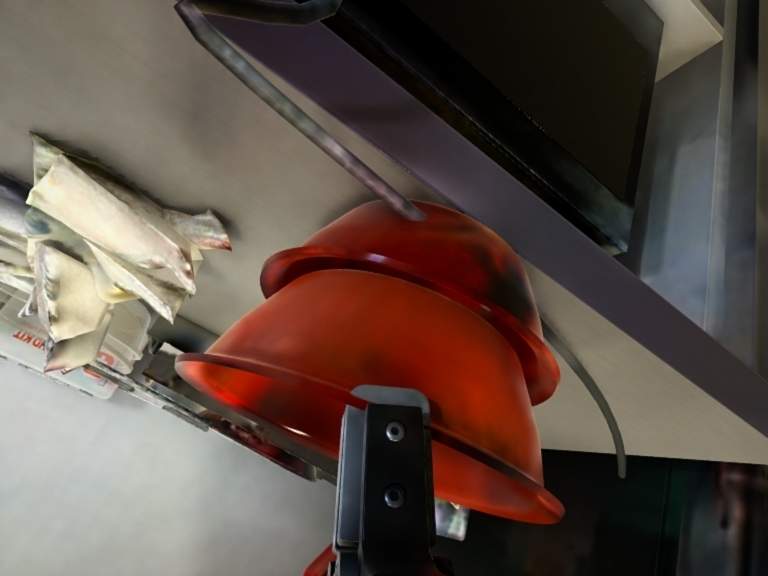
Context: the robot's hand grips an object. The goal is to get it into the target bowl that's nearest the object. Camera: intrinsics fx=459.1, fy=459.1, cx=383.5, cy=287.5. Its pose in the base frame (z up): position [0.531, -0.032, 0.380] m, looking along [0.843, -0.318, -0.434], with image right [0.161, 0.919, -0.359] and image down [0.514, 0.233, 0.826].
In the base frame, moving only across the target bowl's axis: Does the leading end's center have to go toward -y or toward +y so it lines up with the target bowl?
-y
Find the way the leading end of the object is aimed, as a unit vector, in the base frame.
[0.00, -0.02, -1.00]
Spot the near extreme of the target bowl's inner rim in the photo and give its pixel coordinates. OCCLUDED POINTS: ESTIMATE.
[424, 279]
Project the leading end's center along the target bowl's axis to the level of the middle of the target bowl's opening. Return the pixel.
[404, 324]
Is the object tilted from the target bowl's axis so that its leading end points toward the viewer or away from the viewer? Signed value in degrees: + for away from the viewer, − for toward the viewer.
0
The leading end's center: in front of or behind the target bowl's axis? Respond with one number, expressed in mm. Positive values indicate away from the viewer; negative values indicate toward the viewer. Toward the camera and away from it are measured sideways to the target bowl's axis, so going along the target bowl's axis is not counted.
-28.1
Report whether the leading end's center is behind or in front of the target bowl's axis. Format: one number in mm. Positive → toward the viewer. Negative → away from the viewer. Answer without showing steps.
+28.1
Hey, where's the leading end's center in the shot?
[402, 331]
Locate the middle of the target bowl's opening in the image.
[398, 344]
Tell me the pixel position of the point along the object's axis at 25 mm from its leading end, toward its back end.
[383, 381]
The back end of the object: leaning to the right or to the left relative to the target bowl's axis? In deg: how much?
Right, 1 degree
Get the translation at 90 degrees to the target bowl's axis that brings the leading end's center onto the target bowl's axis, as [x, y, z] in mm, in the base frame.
[27.2, -7.0, 0.0]
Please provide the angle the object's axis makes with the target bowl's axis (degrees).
1 degree
